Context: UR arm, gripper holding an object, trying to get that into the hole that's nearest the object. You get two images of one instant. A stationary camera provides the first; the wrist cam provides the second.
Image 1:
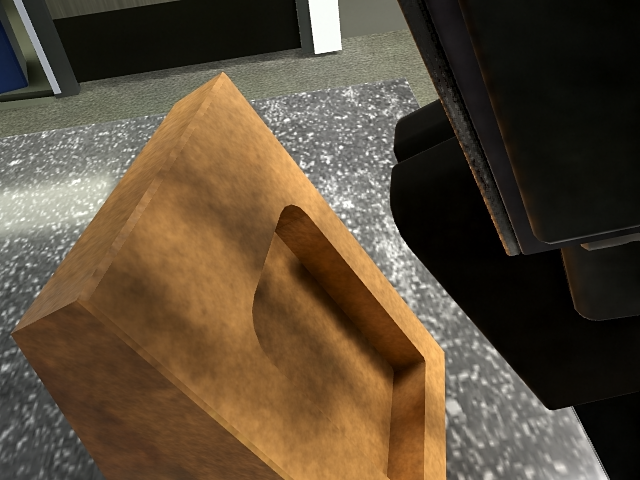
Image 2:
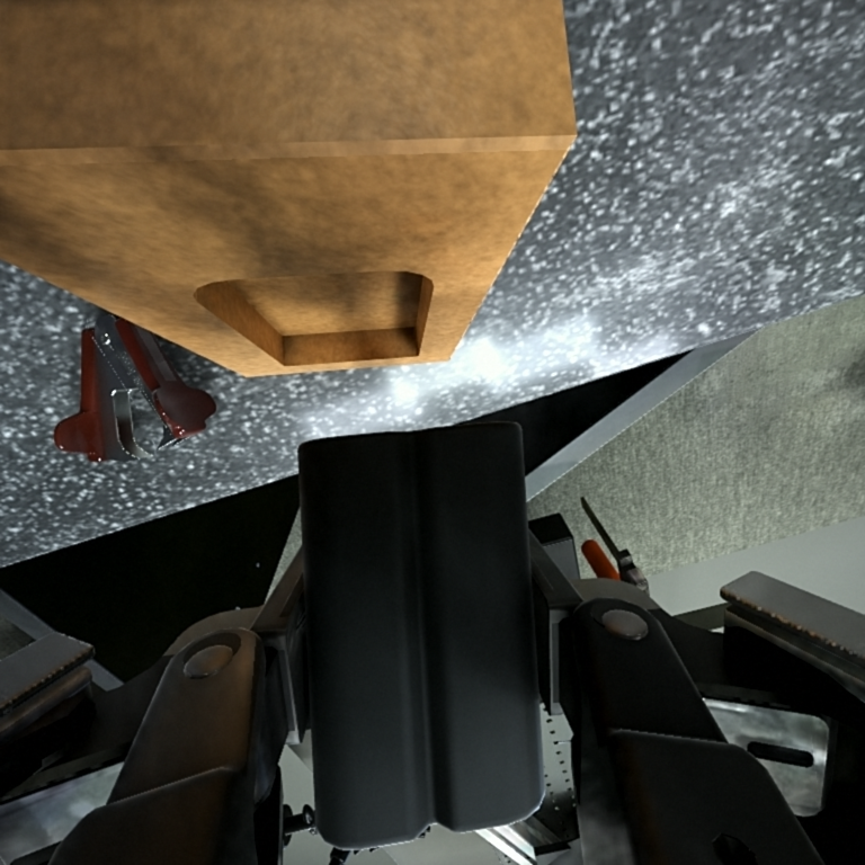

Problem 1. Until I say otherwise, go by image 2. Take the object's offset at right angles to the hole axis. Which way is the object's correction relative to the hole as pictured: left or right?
Left

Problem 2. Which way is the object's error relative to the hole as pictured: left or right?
Right

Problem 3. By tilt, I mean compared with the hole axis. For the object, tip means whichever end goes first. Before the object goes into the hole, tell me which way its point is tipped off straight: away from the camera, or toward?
Away

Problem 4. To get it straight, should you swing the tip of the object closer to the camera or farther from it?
closer
